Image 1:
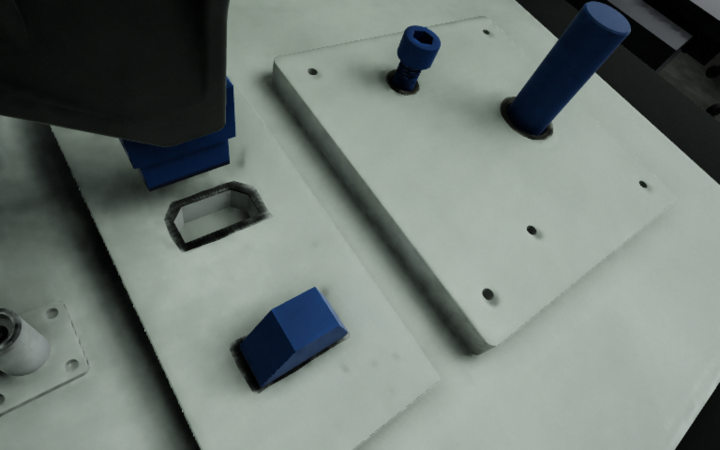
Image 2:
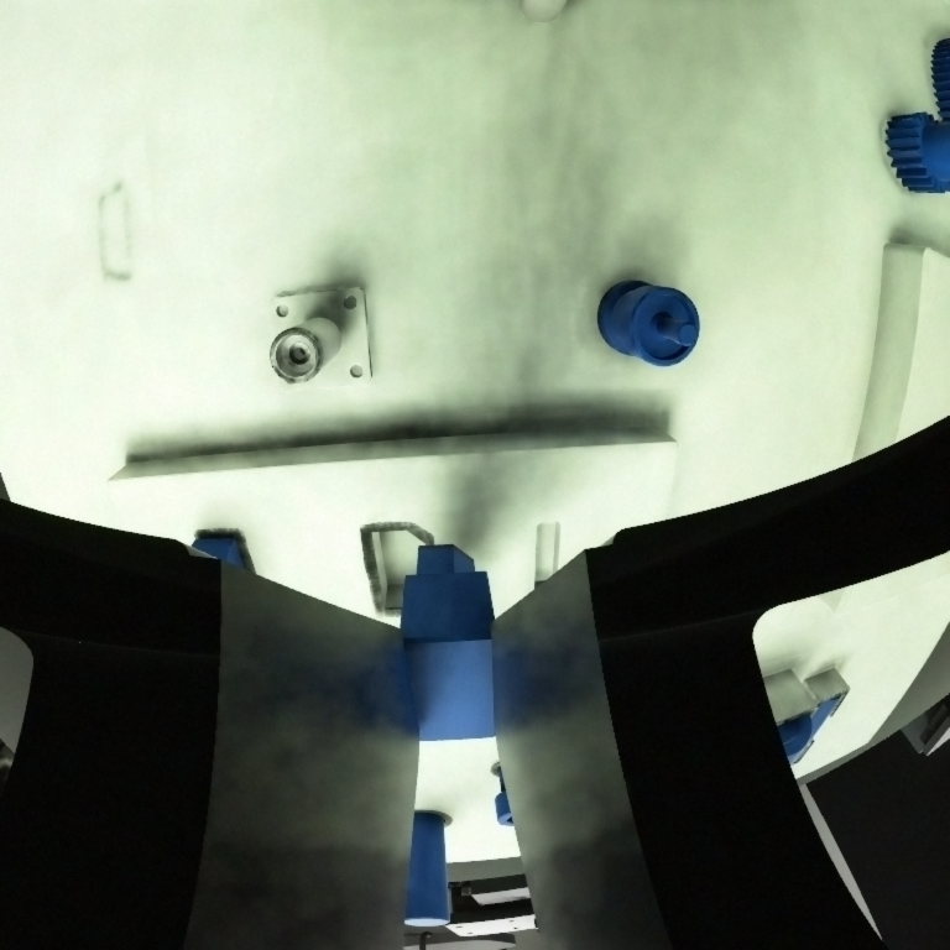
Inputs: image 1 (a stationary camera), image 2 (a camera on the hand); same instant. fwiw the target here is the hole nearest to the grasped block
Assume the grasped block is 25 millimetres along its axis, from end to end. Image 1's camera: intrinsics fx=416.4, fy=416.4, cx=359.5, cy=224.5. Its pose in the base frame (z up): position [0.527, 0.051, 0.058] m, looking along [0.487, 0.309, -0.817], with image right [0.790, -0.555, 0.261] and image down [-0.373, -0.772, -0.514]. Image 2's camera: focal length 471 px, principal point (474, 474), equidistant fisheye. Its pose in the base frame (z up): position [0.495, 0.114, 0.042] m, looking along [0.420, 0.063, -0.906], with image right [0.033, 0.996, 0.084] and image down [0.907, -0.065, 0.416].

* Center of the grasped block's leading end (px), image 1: (183, 162)
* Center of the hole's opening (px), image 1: (215, 211)
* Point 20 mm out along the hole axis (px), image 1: (213, 159)
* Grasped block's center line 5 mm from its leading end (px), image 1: (179, 148)
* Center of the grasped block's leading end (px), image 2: (448, 589)
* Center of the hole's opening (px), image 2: (403, 572)
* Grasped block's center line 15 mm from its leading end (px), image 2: (450, 646)
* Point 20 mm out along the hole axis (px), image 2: (398, 643)
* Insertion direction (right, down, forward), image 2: [-0.08, -0.42, 0.91]
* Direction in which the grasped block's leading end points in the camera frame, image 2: [-0.07, -0.36, 0.93]
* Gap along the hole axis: 10.6 mm
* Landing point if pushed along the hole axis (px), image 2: (446, 555)
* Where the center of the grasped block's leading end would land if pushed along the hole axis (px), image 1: (186, 189)
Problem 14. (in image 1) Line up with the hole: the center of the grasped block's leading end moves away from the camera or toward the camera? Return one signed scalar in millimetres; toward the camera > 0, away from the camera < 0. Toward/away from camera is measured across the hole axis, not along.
7.2
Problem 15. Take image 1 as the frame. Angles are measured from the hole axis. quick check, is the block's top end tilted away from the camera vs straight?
no
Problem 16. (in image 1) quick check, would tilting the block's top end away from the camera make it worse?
no
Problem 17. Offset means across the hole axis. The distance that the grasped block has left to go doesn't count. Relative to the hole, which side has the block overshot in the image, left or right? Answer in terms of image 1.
Left
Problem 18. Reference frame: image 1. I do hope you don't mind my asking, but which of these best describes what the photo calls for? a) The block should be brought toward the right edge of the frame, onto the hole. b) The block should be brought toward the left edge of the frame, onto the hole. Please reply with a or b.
a
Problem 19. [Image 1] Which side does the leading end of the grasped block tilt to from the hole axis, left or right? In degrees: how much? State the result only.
Right, 3.0°
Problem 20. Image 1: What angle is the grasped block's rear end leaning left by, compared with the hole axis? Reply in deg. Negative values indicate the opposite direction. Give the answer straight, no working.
3.0
